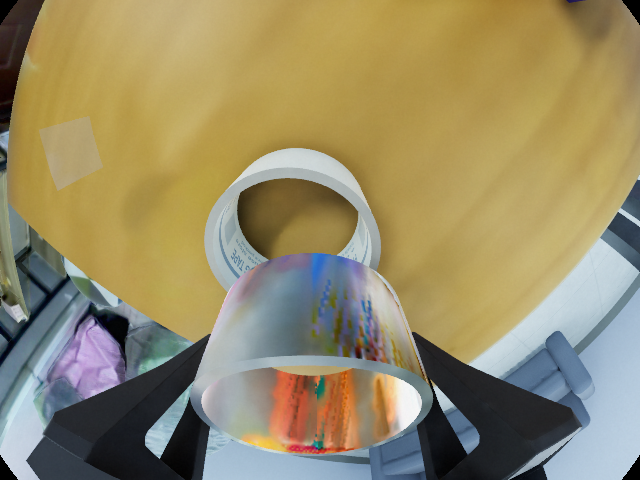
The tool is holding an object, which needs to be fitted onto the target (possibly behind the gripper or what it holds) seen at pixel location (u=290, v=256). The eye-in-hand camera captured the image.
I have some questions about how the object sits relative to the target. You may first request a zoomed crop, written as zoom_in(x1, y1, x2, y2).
zoom_in(90, 100, 470, 480)
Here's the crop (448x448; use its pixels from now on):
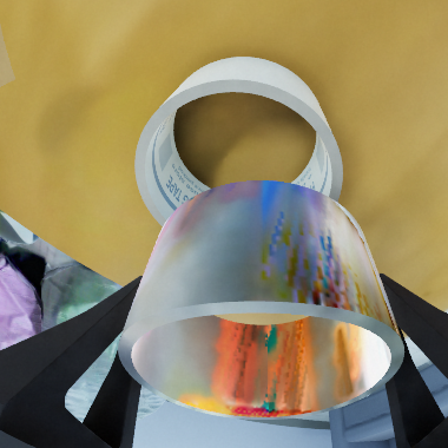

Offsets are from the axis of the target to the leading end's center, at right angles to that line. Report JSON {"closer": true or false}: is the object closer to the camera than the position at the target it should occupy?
{"closer": false}

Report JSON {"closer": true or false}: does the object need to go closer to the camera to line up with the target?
{"closer": true}

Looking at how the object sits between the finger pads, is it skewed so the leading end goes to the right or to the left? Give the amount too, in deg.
Right, 0.4°

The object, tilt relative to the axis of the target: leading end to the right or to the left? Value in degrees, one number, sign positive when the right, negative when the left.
-0.2

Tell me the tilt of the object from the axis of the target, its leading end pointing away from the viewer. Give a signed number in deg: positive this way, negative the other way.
2.3

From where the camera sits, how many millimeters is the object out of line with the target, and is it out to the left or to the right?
12.5 mm, to the right

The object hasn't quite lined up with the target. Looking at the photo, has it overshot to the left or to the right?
It has overshot to the right.
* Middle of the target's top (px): [236, 185]
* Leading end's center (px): [261, 272]
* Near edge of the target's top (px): [242, 78]
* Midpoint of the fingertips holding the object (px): [261, 292]
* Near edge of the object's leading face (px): [272, 180]
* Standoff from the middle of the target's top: 22.1 mm
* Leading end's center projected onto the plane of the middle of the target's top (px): [262, 234]
